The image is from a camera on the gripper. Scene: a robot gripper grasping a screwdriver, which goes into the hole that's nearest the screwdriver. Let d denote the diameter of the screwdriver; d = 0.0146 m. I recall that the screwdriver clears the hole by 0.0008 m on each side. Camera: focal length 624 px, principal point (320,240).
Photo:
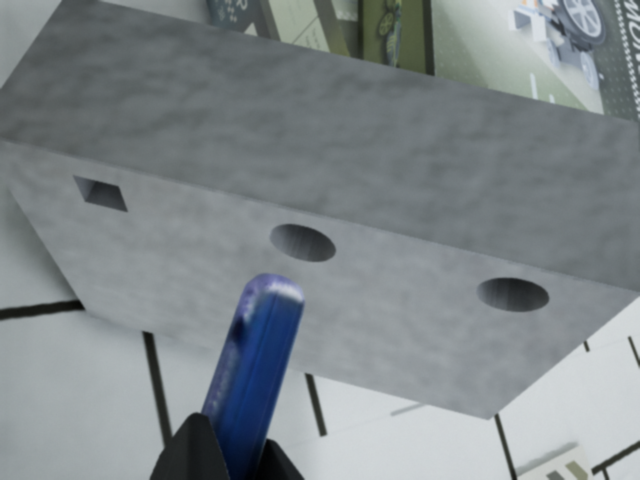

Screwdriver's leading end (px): (280,279)
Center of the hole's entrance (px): (302,243)
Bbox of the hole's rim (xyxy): [268, 224, 335, 262]
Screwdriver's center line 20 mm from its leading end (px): (253,363)
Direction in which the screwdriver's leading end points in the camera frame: [0.26, -0.87, 0.42]
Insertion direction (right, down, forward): [0.24, -0.83, 0.50]
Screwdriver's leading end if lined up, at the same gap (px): (290,282)
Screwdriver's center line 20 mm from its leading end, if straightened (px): (254,361)
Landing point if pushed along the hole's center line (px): (292,240)

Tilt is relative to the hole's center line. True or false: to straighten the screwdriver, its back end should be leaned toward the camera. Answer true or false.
true
